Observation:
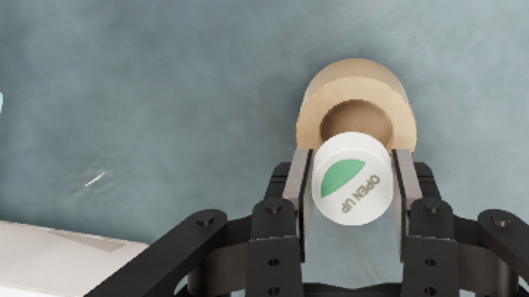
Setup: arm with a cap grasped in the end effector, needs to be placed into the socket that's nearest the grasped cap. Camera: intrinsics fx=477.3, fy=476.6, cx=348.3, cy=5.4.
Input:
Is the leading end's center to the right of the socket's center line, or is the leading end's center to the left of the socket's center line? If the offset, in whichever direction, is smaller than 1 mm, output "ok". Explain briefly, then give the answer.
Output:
Leading end at (352, 169), socket at (356, 135)
Gap along the axis ≈ 17.9 mm
Pushed straight in, it lands at (352, 149)
Its miss has a component of 4.2 px left
Scale that way ≈ 2.35 px/mm
Offset = 4.2 / 2.35 = 1.8 mm
Answer: Left

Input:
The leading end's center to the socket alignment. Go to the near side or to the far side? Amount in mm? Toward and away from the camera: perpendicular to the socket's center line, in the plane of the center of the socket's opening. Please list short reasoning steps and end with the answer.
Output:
Leading end at (352, 169), socket at (356, 135)
Gap along the axis ≈ 17.9 mm
Pushed straight in, it lands at (352, 149)
Its miss has a component of 13.7 px to the far side
Scale that way ≈ 2.23 px/mm
Offset = 13.7 / 2.23 = 6.1 mm
Answer: Near side, 6.1 mm

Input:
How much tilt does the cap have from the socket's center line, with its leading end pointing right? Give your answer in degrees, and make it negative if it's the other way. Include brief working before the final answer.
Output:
Leading end at (352, 169)
10 mm back along its center line: (352, 182)
If it were straight, that would be at (352, 182)
The difference has a component of 0.3 px right
At about 2.71 px/mm, that's 0.3 / 2.71 = 0.1 mm
Its back end leans asin(0.1 / 10) = 1° that way, so its leading end points left
Answer: -1

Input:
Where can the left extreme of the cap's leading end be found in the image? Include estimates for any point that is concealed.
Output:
(312, 170)

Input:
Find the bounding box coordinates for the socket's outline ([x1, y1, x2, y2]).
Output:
[318, 99, 393, 171]

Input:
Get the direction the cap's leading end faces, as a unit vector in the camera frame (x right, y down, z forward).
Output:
[-0.01, -0.14, 0.99]

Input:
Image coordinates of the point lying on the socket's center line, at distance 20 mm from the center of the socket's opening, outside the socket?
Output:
(356, 157)

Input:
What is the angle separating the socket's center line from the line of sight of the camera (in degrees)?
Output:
23°
